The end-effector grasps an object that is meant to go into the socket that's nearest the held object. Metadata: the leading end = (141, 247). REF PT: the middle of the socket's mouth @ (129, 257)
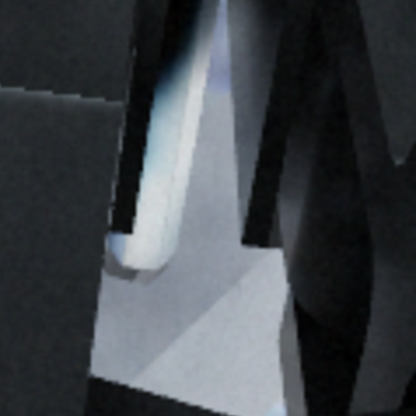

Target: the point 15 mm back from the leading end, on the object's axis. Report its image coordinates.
(163, 113)
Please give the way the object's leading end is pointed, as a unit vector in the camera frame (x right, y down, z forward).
[-0.15, 0.83, 0.55]
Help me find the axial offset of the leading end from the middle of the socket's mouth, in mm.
5.6 mm
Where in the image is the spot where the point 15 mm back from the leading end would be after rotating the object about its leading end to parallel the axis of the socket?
(192, 112)
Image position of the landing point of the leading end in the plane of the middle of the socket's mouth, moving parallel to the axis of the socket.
(123, 295)
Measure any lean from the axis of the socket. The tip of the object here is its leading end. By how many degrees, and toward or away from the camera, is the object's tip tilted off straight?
4.9 degrees, away from the camera.
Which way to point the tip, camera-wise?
Toward the camera.
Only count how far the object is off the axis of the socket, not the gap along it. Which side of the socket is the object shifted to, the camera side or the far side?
The camera side, 5.2 mm.
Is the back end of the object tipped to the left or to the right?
left
